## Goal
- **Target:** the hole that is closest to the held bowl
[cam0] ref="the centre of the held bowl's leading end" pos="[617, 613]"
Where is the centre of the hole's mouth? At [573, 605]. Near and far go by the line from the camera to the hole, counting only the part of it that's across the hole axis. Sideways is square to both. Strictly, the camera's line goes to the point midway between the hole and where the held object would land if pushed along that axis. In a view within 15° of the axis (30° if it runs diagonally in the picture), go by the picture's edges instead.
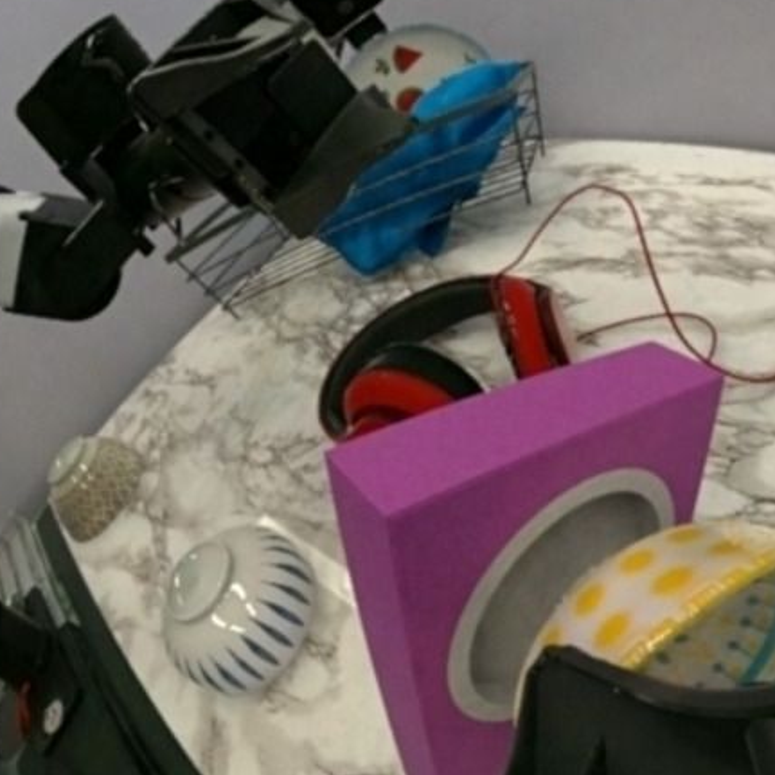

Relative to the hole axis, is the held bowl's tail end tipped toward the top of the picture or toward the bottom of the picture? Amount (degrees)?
down, 8°
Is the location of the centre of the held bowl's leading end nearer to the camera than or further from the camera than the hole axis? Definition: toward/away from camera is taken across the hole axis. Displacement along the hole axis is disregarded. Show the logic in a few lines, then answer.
Leading end at [617, 613], hole at [573, 605]
Gap along the axis ≈ 6.0 mm
Pushed straight in, it lands at [604, 603]
Its miss has a component of 22.2 px further from the camera
Scale that way ≈ 1.45 px/mm
Offset = 22.2 / 1.45 = 15.3 mm
=> further
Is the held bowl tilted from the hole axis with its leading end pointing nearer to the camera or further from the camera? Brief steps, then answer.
If it were straight, the held bowl would be seen about 66° from end-on
It's seen about 55° from end-on
Its tail end leans 66 - 55 = 11° nearer to the camera, so its leading end points further from the camera
=> further
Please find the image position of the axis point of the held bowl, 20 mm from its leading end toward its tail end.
[654, 654]
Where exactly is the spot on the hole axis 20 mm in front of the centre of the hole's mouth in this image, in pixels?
[621, 645]
